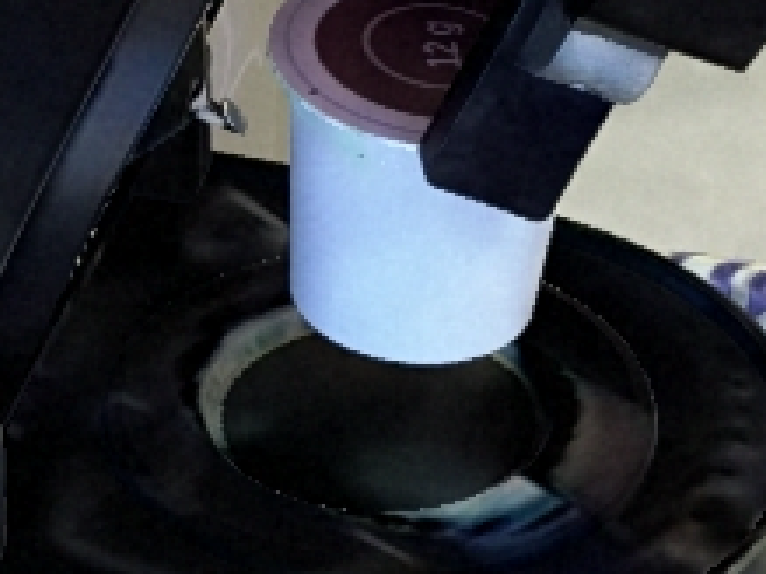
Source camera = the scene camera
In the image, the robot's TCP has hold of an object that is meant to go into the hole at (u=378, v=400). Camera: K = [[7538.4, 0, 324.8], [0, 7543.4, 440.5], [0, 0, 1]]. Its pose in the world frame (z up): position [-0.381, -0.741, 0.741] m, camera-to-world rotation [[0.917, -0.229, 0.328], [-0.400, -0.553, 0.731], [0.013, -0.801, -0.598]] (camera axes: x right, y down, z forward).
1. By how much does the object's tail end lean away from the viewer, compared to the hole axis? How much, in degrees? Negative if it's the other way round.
1
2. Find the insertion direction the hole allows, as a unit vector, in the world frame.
[0.00, 0.00, -1.00]
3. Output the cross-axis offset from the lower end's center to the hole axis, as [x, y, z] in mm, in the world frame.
[-4.1, 1.7, 0.0]
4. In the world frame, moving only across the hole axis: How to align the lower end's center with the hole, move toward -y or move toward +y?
+y
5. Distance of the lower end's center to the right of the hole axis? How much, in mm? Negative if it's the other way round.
4.5
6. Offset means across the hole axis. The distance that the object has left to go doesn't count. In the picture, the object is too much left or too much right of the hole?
Too much right
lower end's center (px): (411, 296)
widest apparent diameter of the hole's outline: 356 px
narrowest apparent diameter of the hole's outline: 213 px
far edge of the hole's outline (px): (381, 295)
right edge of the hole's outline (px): (558, 404)
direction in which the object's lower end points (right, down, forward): [-0.09, 0.81, 0.58]
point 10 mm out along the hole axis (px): (380, 347)
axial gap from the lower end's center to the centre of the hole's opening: 19.4 mm
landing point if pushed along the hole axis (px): (408, 400)
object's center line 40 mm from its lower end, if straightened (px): (416, 76)
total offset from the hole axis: 4.5 mm
